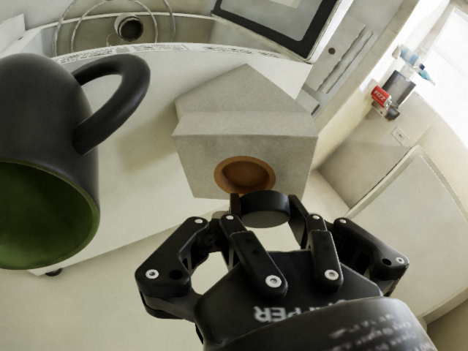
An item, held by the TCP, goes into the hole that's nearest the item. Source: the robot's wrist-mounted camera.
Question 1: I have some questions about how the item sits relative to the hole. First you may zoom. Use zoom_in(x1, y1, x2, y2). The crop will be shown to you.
zoom_in(190, 100, 350, 260)
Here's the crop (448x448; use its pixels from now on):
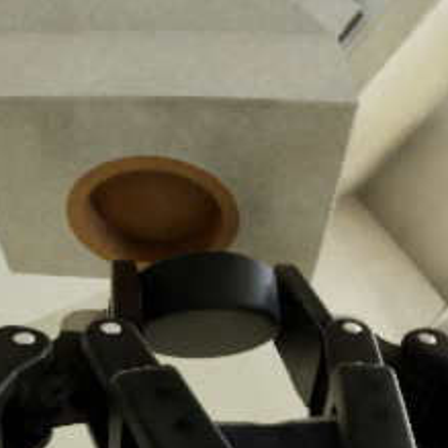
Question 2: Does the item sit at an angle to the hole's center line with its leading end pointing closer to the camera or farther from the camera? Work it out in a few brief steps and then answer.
If it were straight, the item would be seen about 54° from end-on
It's seen about 64° from end-on
Its back end leans 64 - 54 = 10° farther from the camera, so its leading end points closer to the camera
Answer: Closer
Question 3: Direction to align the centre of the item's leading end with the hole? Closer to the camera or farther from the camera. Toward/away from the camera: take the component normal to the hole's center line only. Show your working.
Leading end at (203, 283), hole at (152, 220)
Gap along the axis ≈ 17.7 mm
Pushed straight in, it lands at (204, 237)
Its miss has a component of 13.3 px farther from the camera
Scale that way ≈ 2.09 px/mm
Offset = 13.3 / 2.09 = 6.4 mm
Answer: Closer
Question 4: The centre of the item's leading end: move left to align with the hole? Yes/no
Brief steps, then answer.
Leading end at (203, 283), hole at (152, 220)
Gap along the axis ≈ 17.7 mm
Pushed straight in, it lands at (204, 237)
Its miss has a component of 53.8 px right
Scale that way ≈ 3.19 px/mm
Offset = 53.8 / 3.19 = 16.9 mm
Answer: Yes
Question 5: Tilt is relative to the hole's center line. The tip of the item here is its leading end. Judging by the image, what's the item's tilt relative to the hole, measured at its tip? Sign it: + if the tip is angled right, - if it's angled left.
-6°
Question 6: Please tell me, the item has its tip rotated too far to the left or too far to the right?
Too far to the left.
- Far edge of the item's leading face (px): (197, 311)
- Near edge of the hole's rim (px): (153, 169)
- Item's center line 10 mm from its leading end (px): (205, 314)
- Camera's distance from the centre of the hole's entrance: 17.7 cm
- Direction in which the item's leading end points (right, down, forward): [0.02, -0.84, 0.55]
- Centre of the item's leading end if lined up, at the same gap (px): (147, 266)
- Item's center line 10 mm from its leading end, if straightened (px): (202, 311)
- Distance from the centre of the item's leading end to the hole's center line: 18.1 mm
